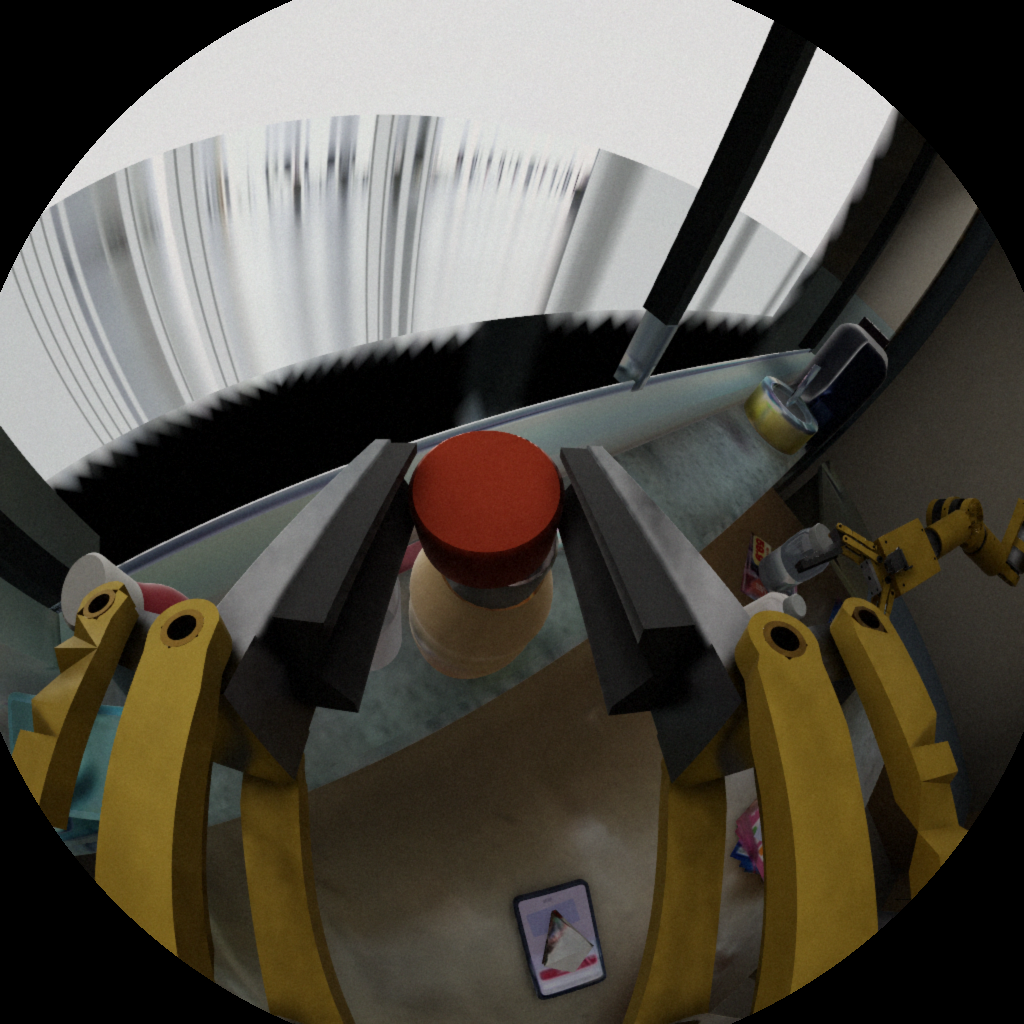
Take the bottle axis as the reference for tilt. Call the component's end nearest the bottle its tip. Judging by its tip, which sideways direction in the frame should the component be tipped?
Left
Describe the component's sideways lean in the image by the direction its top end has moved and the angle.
Left, 9°
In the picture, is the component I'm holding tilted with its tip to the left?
No
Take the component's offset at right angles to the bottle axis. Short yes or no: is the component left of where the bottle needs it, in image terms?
Yes
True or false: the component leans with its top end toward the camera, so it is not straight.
True
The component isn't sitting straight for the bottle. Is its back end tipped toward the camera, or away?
Toward
